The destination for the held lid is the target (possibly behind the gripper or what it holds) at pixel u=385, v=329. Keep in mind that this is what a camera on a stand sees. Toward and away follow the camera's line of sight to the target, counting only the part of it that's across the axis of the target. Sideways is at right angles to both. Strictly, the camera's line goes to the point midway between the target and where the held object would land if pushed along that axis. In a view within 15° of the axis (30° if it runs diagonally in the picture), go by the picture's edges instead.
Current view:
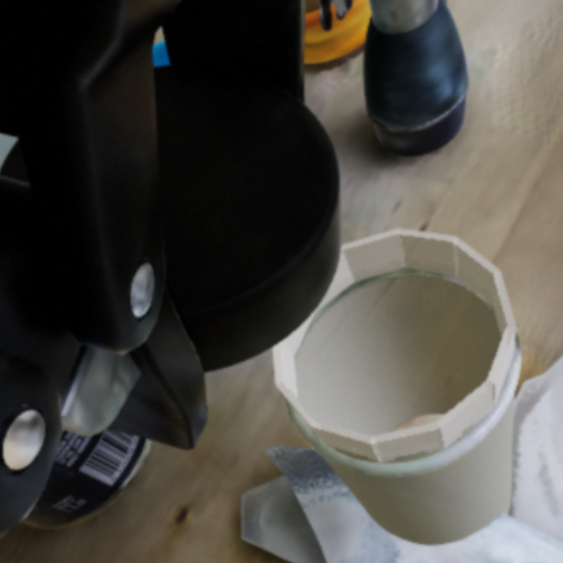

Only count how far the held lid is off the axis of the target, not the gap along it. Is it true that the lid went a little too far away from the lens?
Yes

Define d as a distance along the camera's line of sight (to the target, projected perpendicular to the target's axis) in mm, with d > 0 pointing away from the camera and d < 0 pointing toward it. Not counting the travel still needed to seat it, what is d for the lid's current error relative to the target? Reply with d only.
19.1

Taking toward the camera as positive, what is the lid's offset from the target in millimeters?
-19.1 mm

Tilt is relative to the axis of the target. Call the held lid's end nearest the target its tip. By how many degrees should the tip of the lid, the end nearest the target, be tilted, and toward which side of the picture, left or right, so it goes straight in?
13° to the right

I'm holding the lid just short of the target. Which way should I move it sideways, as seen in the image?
Right.

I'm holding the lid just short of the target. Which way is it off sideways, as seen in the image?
Left.
